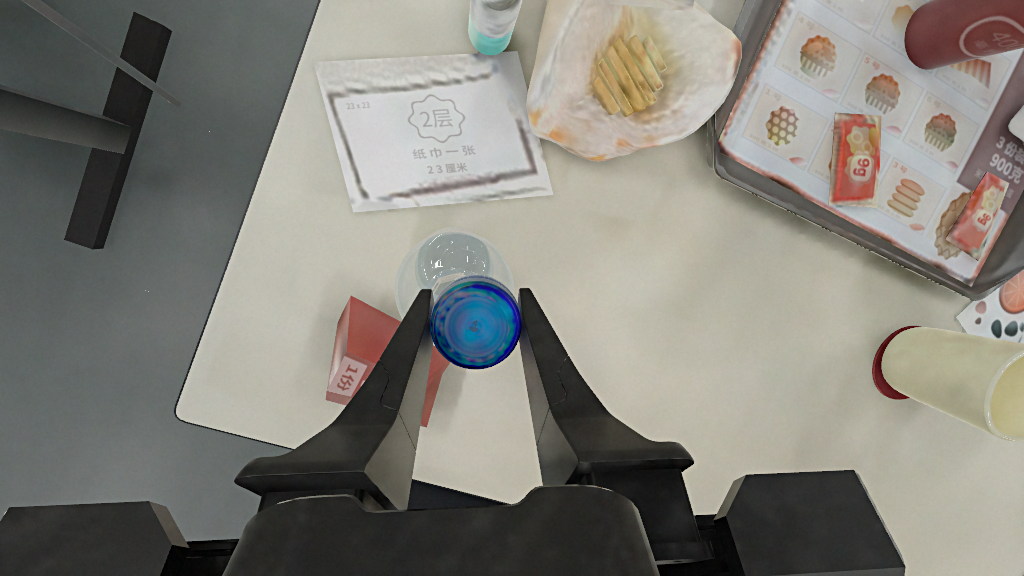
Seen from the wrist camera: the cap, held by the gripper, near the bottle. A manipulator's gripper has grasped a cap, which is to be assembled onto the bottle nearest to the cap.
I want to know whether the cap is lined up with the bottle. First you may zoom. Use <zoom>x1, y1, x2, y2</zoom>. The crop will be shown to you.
<zoom>420, 260, 570, 410</zoom>
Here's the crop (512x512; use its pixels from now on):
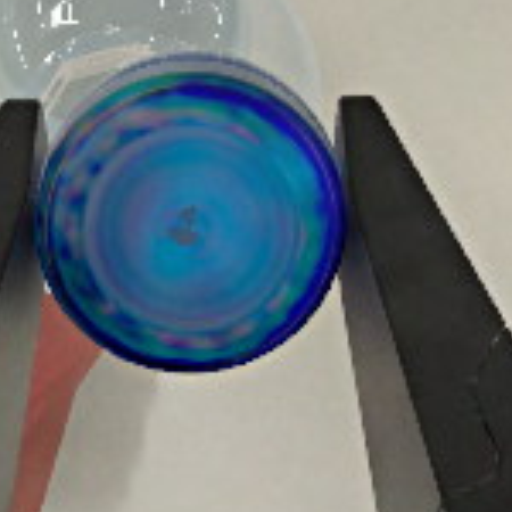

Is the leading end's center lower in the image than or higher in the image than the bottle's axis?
higher

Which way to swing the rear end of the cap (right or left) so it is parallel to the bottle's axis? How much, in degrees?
right, 4°
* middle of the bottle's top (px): (125, 152)
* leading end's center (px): (192, 193)
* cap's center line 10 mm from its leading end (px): (192, 216)
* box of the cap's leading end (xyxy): [45, 49, 337, 332]
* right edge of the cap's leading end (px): (337, 190)
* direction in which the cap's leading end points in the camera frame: [-0.08, -0.17, 0.98]
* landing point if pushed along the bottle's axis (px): (176, 129)
